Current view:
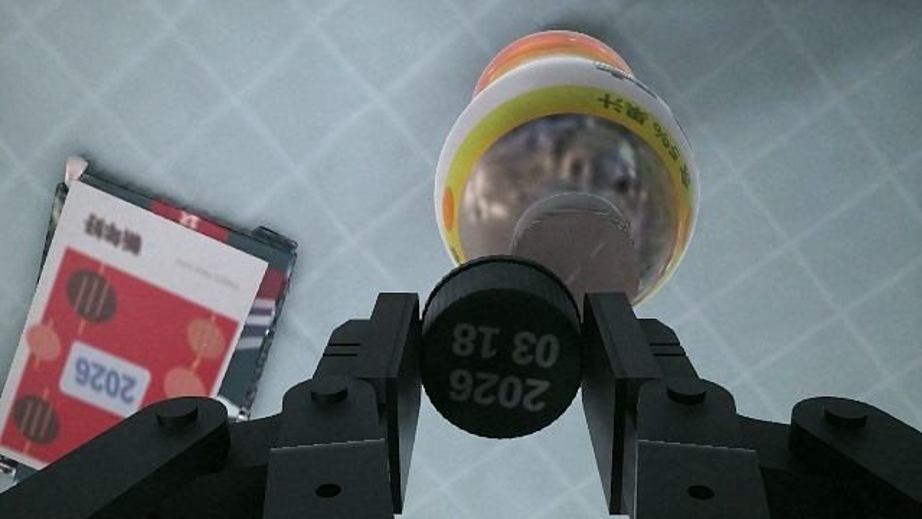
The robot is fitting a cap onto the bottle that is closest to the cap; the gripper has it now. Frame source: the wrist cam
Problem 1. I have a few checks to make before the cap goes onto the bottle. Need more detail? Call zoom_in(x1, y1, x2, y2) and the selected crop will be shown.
zoom_in(210, 79, 650, 519)
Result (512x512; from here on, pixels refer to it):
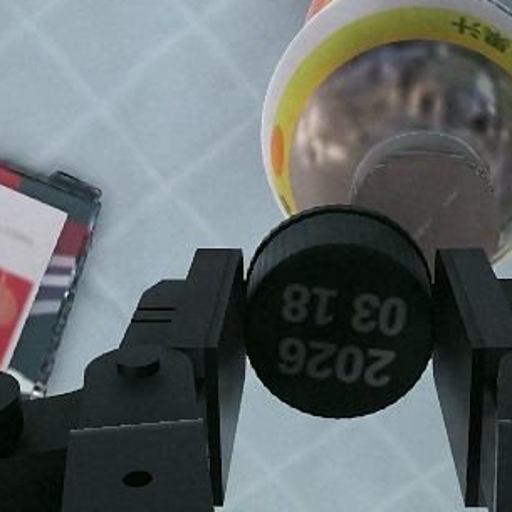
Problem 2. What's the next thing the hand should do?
Tilt the cap's rear end 3 degrees to the left, pivoting on its leading end. Shift the cap 14 mm to the right and 9 mm toward the viewer. Then guide it straight on.
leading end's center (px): (338, 292)
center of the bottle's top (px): (424, 229)
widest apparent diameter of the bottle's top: 153 px
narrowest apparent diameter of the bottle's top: 142 px
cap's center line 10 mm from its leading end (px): (339, 317)
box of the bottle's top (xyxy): [348, 156, 500, 298]
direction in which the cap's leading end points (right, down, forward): [0.03, -0.31, 0.95]
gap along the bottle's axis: 6 mm
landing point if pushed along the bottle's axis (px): (339, 278)
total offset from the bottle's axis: 17 mm
